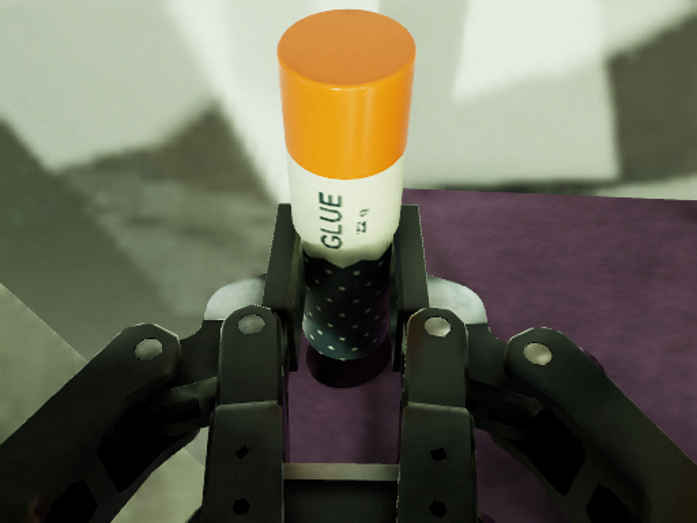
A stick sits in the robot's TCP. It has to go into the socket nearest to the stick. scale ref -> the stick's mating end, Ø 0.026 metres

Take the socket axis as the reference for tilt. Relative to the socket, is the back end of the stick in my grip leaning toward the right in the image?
Yes

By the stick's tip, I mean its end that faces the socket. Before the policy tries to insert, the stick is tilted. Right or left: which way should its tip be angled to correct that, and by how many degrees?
Right, 11 degrees

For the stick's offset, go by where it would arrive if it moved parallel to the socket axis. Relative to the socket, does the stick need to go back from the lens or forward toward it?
Forward toward the lens, 6.0 mm.

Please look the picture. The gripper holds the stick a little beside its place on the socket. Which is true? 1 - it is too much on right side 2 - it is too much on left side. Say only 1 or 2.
1

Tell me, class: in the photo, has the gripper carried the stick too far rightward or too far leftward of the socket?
It has carried it too far rightward.

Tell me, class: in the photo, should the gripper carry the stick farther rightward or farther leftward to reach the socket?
It should carry it farther leftward.

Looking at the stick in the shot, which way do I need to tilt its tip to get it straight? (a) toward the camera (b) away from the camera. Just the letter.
a
